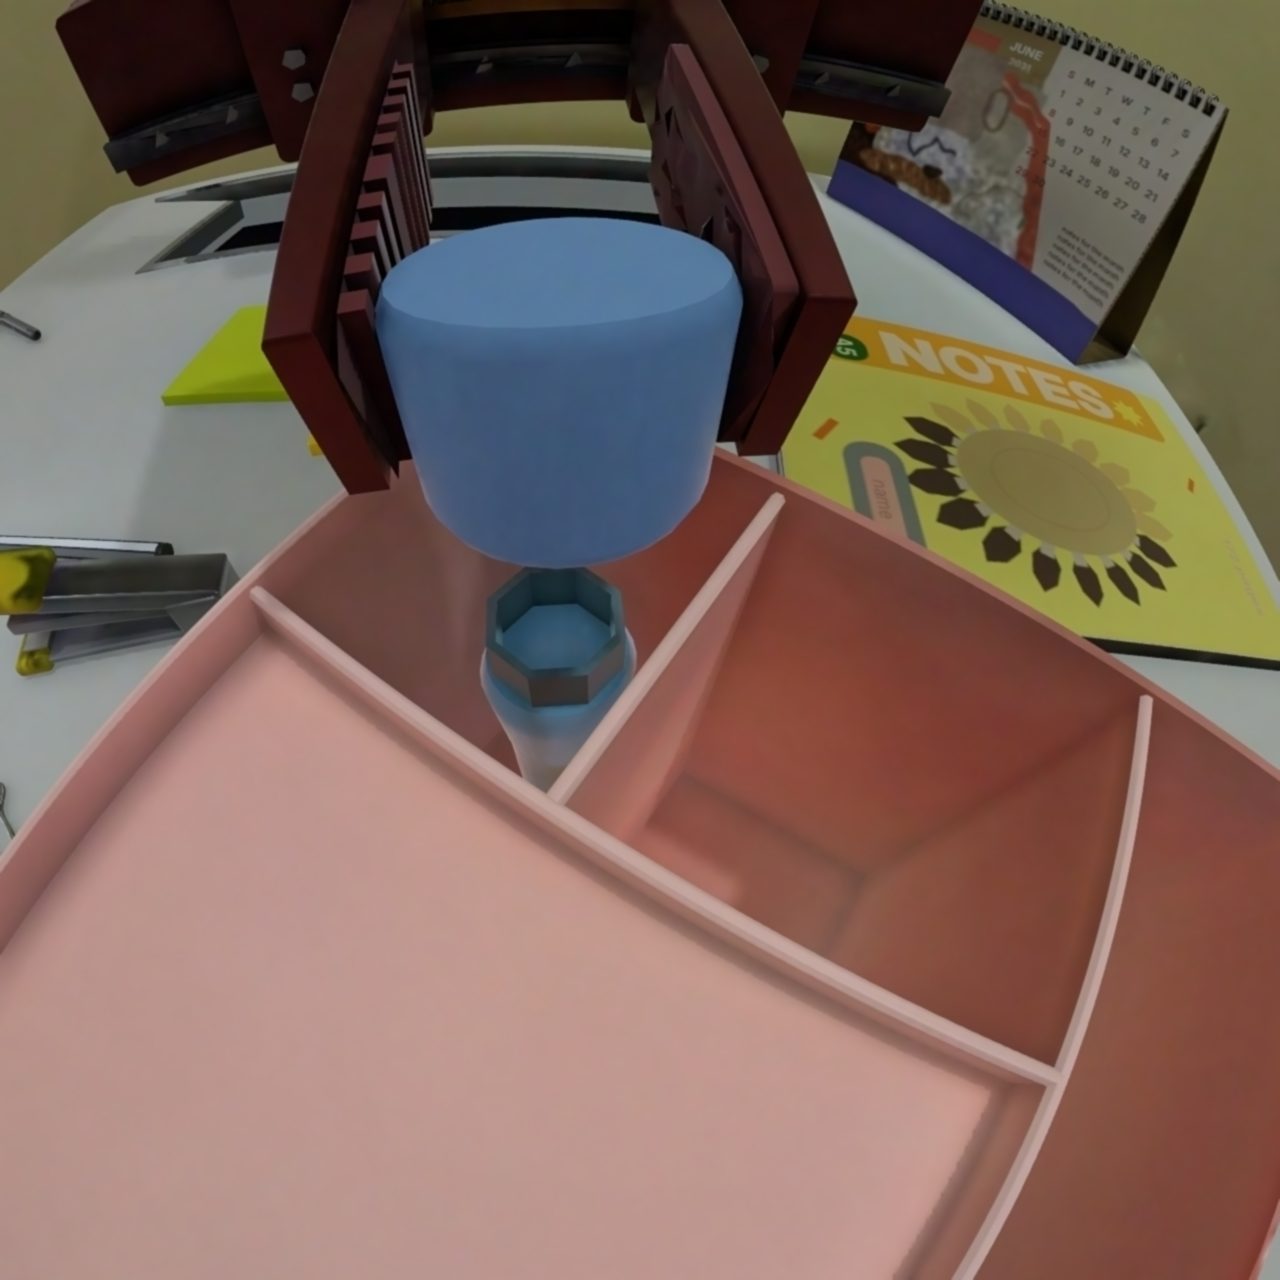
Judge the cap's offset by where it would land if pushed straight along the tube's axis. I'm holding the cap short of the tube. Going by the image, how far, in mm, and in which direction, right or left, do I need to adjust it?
2.1 mm, left

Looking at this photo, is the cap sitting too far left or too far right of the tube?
It's sitting too far right.

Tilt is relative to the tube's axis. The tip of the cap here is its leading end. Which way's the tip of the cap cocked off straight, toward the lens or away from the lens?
Toward

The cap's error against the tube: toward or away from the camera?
Toward
